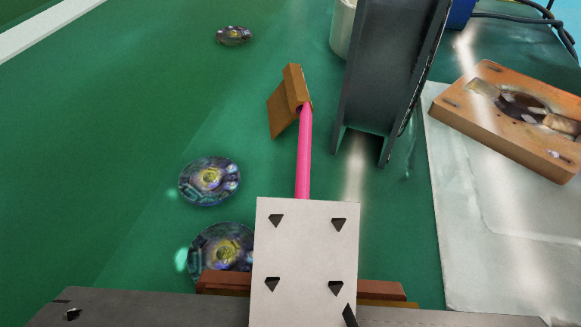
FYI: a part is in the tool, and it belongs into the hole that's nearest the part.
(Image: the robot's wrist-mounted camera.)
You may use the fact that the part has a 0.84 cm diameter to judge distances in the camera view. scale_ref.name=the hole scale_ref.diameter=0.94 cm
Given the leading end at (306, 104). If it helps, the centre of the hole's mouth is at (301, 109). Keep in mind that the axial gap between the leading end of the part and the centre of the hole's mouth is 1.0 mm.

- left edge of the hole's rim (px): (295, 111)
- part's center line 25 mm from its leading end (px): (305, 131)
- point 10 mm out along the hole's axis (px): (304, 119)
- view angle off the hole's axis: 40°
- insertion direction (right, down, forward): [-0.13, -0.74, 0.66]
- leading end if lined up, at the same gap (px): (302, 110)
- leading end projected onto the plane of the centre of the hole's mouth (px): (306, 103)
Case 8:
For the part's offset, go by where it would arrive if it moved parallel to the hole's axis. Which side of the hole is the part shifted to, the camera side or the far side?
The camera side, 4.8 mm.
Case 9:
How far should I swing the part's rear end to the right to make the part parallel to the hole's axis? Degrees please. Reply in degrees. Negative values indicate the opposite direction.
12
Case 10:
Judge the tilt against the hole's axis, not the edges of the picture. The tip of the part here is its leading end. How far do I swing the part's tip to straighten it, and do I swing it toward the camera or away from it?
4°, away from the camera
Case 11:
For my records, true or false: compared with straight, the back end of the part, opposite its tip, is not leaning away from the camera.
False
